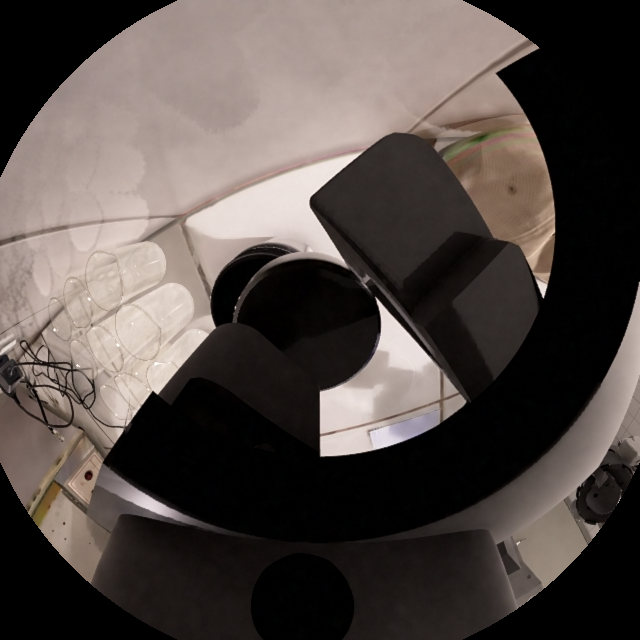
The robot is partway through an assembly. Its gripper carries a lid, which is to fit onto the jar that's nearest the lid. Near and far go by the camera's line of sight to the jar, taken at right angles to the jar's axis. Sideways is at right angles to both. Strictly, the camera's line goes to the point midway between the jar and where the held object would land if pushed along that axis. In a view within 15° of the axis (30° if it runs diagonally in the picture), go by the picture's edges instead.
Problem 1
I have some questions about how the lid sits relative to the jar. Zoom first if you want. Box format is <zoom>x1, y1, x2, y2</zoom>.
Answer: <zoom>90, 170, 470, 550</zoom>
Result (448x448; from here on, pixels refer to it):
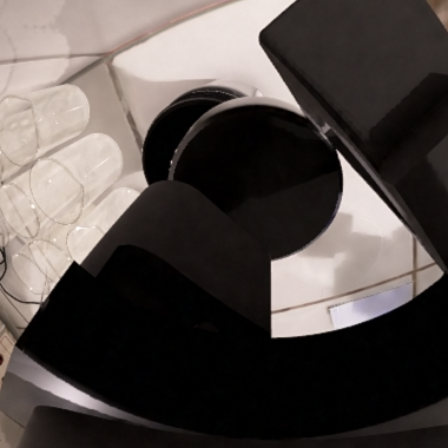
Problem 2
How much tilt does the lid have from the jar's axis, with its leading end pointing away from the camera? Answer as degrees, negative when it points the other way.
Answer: -0.9
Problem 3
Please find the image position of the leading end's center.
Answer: (255, 176)
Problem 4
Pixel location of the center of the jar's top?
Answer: (202, 167)
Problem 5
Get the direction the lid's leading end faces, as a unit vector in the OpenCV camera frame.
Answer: [-0.06, -0.42, 0.90]
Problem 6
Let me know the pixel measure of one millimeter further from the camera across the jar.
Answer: 2.2
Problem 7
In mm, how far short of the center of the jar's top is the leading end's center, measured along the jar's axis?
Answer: 4.4 mm
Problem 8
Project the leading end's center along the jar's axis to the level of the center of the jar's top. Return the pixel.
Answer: (255, 172)
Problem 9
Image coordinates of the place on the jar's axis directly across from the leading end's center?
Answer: (200, 171)
